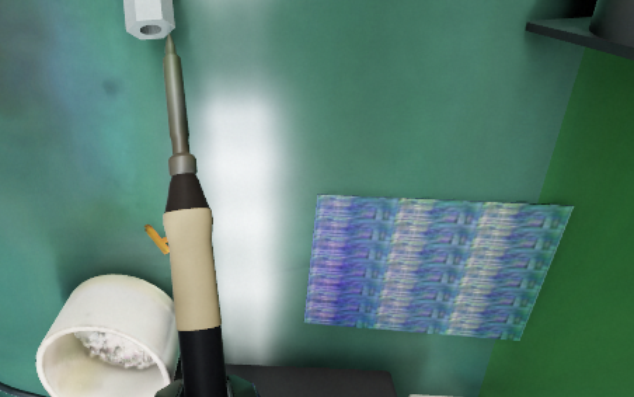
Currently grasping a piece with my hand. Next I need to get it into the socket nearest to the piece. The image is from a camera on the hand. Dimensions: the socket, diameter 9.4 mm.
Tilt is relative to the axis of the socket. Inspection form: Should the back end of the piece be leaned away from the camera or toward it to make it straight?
The back end should be leaned 5° away from the camera.
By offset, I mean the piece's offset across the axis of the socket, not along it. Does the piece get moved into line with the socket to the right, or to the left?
left
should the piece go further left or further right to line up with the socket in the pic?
further left
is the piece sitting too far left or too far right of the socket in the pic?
too far right
